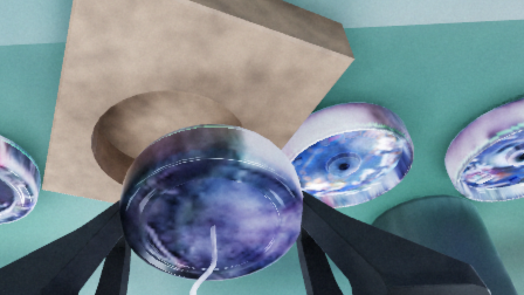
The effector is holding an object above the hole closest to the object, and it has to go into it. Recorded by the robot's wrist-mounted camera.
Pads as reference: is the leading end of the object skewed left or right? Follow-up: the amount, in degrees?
0°
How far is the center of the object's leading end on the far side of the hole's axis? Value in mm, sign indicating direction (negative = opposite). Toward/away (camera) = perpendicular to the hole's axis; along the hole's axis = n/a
-12
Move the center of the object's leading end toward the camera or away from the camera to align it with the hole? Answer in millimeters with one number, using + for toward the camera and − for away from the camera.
-12
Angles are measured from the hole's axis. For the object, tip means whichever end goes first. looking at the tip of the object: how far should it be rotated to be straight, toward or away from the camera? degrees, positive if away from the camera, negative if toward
-11°
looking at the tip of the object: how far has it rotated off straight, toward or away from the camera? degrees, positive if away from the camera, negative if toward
+11°
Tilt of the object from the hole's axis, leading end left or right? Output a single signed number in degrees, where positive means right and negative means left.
+1
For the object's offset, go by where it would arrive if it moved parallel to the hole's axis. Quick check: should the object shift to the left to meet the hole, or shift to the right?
It should shift to the left.
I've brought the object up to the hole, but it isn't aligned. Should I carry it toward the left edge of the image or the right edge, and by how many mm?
The left edge, 16 mm
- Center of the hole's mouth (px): [170, 151]
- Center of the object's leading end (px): [210, 193]
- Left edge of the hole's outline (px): [92, 152]
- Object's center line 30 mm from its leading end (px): [212, 257]
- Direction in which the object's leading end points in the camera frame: [0.00, -0.69, 0.73]
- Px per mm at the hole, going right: 2.3
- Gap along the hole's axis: 32 mm
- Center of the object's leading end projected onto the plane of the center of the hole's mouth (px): [207, 131]
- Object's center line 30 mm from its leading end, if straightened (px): [213, 267]
